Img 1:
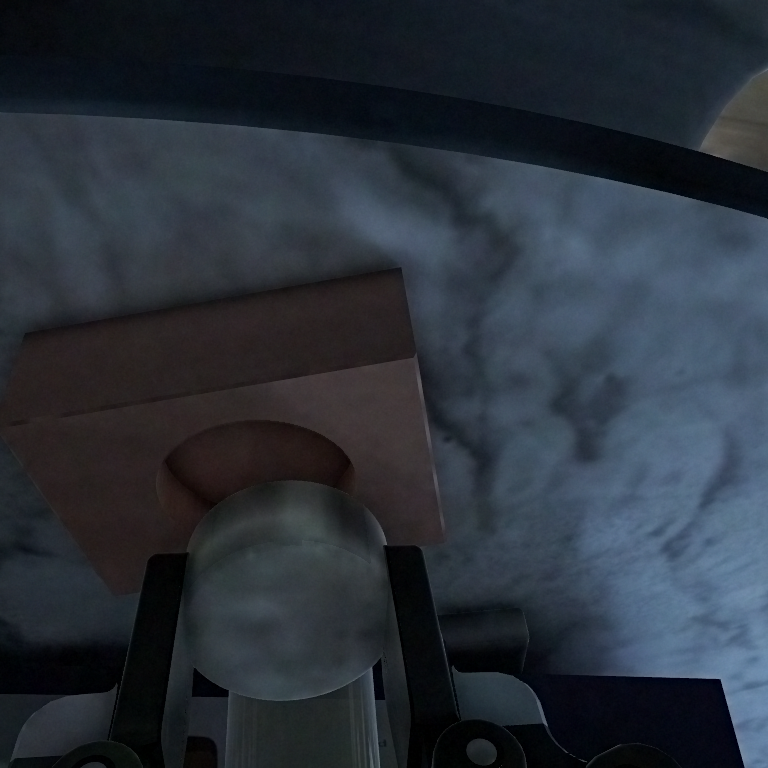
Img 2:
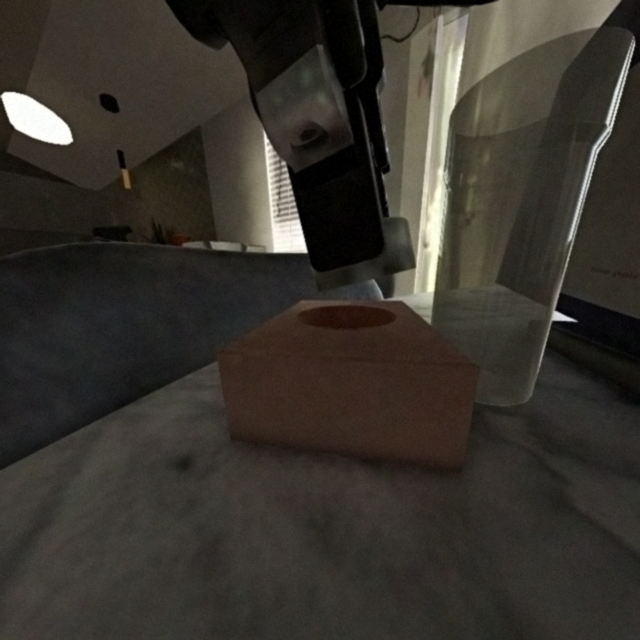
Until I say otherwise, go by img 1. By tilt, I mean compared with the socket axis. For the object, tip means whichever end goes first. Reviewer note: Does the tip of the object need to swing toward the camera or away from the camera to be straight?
The tip needs to swing 14° toward the camera.
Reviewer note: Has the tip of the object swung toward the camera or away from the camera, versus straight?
The tip has swung 14° away from the camera.
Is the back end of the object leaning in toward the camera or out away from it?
toward
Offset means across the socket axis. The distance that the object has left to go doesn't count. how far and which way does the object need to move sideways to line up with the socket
6 mm left
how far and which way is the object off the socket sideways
6 mm right
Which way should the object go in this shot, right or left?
It should go left.
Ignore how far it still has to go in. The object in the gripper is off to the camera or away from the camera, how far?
Away from the camera, 6 mm.
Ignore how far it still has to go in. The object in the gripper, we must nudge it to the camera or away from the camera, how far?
To the camera, 6 mm.
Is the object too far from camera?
Yes
